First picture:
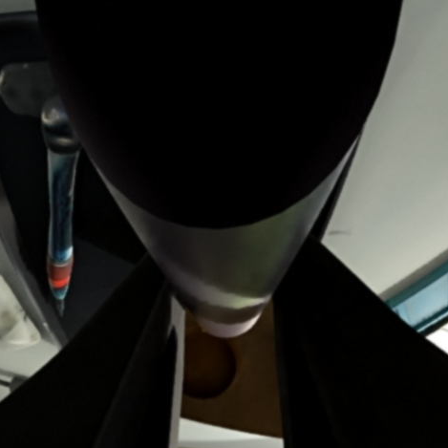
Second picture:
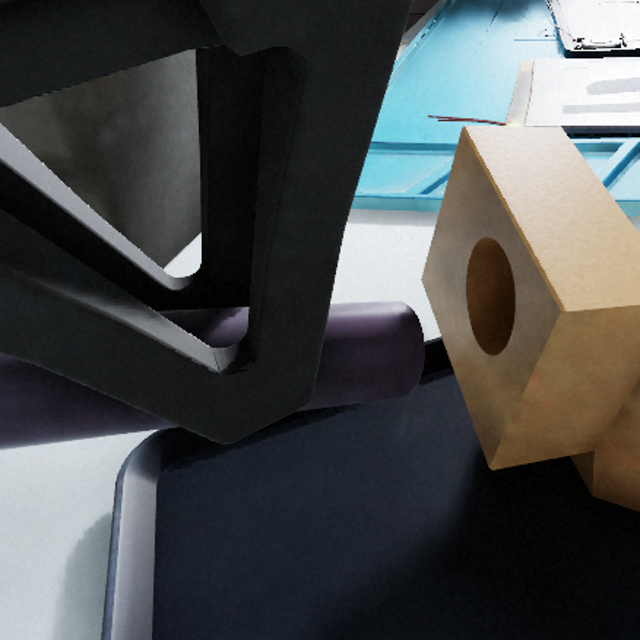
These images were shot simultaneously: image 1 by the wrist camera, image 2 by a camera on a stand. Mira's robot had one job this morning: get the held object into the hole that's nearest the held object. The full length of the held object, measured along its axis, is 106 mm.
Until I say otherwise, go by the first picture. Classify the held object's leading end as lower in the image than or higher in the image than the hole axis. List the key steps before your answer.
Leading end at (226, 302), hole at (203, 360)
Gap along the axis ≈ 12.7 mm
Pushed straight in, it lands at (220, 315)
Its miss has a component of 45.4 px toward the top of the picture
Scale that way ≈ 3.51 px/mm
Offset = 45.4 / 3.51 = 12.9 mm
Answer: Higher
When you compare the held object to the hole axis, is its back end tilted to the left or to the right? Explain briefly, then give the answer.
Leading end at (226, 302)
50 mm back along its center line: (224, 228)
If it were straight, that would be at (274, 186)
The difference has a component of 51.1 px to the left
At about 7.95 px/mm, that's 51.1 / 7.95 = 6.4 mm
Its back end leans asin(6.4 / 50) = 7° that way, so its leading end points to the right
Answer: Left
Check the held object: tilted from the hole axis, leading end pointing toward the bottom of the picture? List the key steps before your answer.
Leading end at (226, 302)
50 mm back along its center line: (224, 228)
If it were straight, that would be at (274, 186)
The difference has a component of 41.4 px toward the bottom of the picture
At about 6.89 px/mm, that's 41.4 / 6.89 = 6.0 mm
Its back end leans asin(6.0 / 50) = 7° that way, so its leading end points toward the top of the picture
Answer: No
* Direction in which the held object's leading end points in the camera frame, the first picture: [0.04, 0.46, 0.89]
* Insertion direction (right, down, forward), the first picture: [-0.09, 0.56, 0.82]
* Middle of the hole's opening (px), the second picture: (489, 297)
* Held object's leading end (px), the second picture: (404, 349)
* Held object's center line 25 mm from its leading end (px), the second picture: (265, 362)
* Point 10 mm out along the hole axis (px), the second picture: (435, 302)
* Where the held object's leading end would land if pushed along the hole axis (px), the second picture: (468, 342)
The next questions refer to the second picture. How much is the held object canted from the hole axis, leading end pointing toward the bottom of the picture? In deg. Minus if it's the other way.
1
